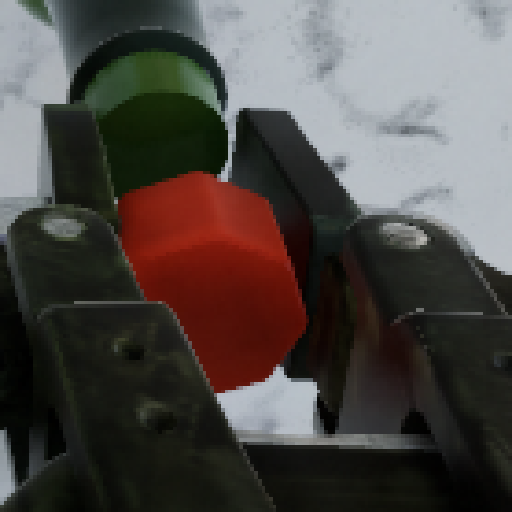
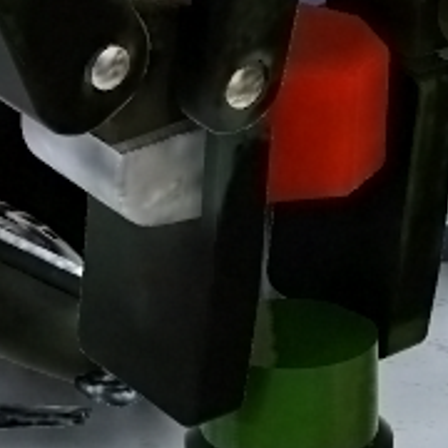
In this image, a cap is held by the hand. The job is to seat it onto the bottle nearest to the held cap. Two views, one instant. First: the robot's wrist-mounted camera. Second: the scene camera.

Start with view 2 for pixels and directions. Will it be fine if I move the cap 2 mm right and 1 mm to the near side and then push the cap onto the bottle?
Not yet. Swing the cap's rear end 3.7° left and 4.5° to the far side, pivoting on its leading end. Then make that move, and slide it straight on.

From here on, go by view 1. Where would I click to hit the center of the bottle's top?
[158, 151]

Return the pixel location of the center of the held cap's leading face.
[185, 255]

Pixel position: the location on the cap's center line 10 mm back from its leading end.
[200, 301]

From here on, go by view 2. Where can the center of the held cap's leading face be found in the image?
[272, 156]

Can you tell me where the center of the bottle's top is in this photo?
[290, 332]

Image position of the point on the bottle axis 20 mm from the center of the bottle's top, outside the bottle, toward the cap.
[290, 166]

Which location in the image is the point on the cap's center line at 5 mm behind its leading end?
[275, 115]

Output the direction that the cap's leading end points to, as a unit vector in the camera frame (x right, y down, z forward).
[-0.07, 0.91, 0.41]

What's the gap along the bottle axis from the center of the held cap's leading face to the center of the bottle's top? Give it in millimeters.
21 mm

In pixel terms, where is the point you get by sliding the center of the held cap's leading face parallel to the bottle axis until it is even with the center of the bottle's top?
[273, 329]

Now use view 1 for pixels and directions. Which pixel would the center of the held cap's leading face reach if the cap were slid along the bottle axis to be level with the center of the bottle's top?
[163, 163]

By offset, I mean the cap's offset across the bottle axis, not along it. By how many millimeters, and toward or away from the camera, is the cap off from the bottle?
2 mm away from the camera.

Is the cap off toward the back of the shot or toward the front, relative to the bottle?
Toward the back

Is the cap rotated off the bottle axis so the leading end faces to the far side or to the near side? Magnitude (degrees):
far side, 5.5°

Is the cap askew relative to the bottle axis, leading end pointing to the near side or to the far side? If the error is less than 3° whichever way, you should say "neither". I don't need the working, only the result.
far side
